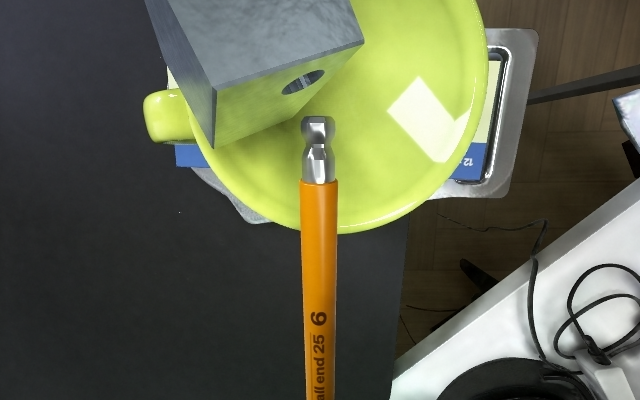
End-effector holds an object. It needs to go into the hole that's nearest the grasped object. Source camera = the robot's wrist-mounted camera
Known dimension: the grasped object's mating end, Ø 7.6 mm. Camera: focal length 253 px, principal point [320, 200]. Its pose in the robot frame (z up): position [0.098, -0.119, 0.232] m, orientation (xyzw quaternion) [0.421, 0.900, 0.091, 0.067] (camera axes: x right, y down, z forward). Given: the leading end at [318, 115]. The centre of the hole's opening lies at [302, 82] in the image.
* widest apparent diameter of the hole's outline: 48 px
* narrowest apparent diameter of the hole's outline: 12 px
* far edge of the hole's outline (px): [305, 88]
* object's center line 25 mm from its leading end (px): [318, 241]
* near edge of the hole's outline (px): [300, 76]
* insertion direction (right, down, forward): [-0.42, -0.89, -0.18]
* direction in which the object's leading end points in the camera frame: [0.00, -0.94, -0.33]
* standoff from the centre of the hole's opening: 0.59 cm
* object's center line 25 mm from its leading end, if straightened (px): [372, 237]
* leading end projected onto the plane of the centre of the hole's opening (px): [303, 83]
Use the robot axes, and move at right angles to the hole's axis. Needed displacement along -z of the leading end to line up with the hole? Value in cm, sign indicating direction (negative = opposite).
-0.05
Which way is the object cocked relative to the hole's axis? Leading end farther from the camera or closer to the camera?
closer
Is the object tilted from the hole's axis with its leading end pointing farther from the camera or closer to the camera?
closer
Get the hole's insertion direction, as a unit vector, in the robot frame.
[-0.43, -0.90, 0.00]
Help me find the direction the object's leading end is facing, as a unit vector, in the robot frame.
[-0.77, -0.63, 0.11]
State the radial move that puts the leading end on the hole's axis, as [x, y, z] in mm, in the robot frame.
[0.0, 0.0, 0.5]
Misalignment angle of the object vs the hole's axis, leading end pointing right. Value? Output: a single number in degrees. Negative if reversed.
25
